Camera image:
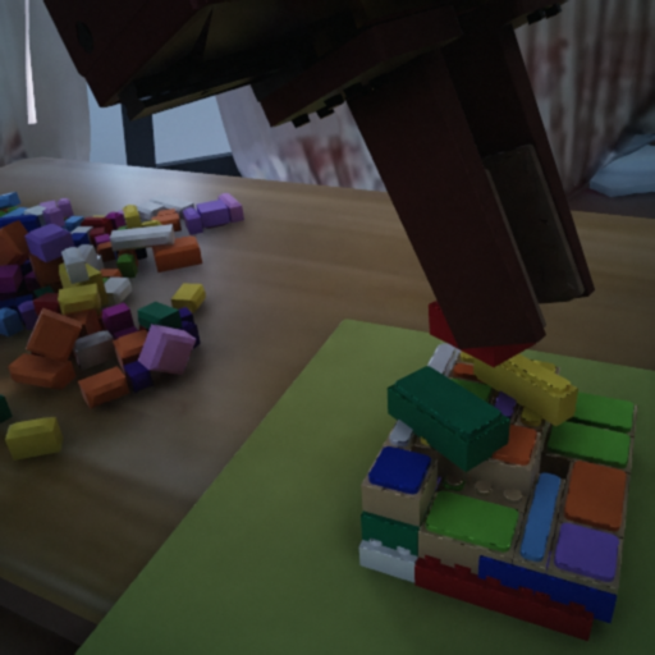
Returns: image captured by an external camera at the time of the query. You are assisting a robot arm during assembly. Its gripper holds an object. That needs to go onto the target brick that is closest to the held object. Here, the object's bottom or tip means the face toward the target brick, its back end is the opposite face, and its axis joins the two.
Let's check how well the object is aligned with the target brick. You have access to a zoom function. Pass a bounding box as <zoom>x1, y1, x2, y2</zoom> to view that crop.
<zoom>280, 250, 590, 560</zoom>
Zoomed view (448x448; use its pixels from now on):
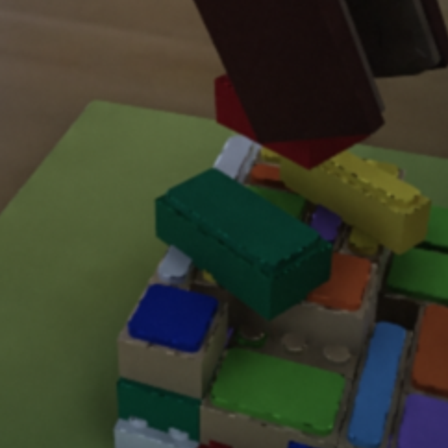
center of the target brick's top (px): (240, 212)
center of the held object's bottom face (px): (291, 129)
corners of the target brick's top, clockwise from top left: (161, 191), (214, 165), (326, 235), (271, 267)
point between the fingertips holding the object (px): (355, 96)
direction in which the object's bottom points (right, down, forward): [0.12, 0.86, 0.49]
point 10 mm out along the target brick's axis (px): (241, 169)
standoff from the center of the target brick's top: 13.7 mm
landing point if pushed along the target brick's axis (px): (287, 188)

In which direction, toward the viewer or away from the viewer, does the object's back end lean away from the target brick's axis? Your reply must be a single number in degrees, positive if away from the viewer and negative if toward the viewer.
1.1

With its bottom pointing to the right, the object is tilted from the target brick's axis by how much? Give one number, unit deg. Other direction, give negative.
2.8

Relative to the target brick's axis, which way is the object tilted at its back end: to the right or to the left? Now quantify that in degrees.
left, 2.8 degrees

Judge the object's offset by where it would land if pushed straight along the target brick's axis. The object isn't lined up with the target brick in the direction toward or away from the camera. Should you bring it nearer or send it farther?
Nearer

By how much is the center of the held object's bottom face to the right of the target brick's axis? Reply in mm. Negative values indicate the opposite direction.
8.7

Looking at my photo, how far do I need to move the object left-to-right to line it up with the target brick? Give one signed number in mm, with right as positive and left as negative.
-8.7 mm
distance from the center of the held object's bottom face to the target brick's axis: 12.3 mm
